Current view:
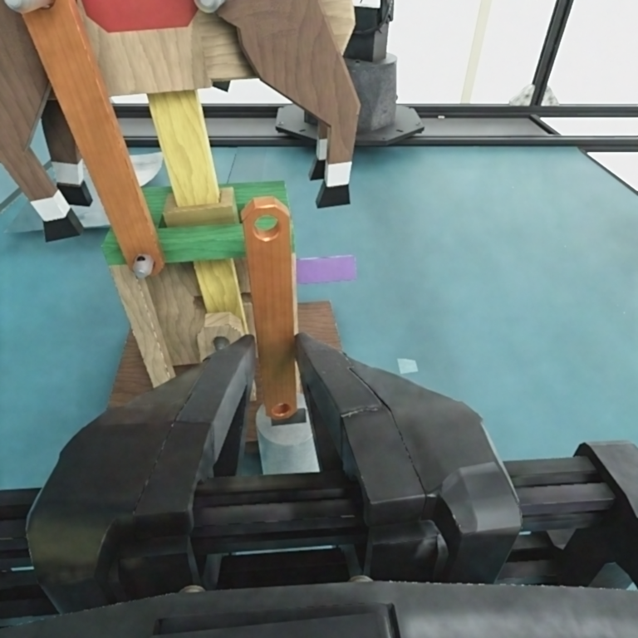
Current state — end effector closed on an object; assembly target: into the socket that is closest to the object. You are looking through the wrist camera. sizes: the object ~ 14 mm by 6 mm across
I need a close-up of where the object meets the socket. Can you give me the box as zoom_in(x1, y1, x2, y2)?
zoom_in(220, 330, 340, 450)
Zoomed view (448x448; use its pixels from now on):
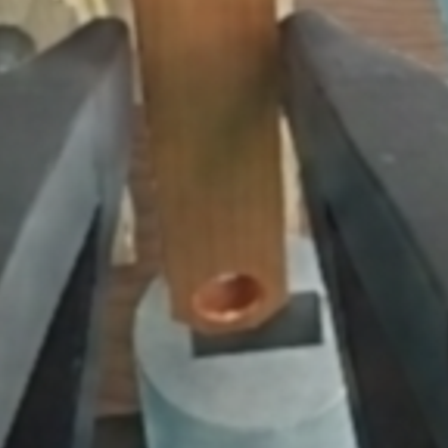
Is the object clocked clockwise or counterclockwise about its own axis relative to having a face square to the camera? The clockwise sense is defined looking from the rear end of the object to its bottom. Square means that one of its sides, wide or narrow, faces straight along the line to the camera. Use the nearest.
counterclockwise
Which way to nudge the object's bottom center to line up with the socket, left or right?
right
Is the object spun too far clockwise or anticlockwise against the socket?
anticlockwise
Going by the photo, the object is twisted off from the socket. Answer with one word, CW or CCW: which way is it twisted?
CCW
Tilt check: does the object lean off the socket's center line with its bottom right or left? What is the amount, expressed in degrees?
0 deg
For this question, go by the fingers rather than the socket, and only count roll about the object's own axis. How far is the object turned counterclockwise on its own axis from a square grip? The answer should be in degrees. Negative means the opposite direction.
7
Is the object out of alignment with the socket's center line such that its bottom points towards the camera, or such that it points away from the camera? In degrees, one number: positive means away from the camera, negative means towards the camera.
1
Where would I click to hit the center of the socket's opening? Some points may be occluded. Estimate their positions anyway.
(254, 323)
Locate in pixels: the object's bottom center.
(228, 312)
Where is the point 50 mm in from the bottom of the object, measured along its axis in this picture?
(205, 17)
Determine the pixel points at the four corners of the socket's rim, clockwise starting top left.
(185, 302), (318, 289), (325, 345), (188, 359)
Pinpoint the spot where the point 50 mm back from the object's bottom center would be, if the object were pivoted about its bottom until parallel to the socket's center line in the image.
(203, 10)
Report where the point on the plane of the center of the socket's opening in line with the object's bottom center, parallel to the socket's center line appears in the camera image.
(230, 328)
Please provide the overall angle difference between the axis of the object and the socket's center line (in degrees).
1 deg
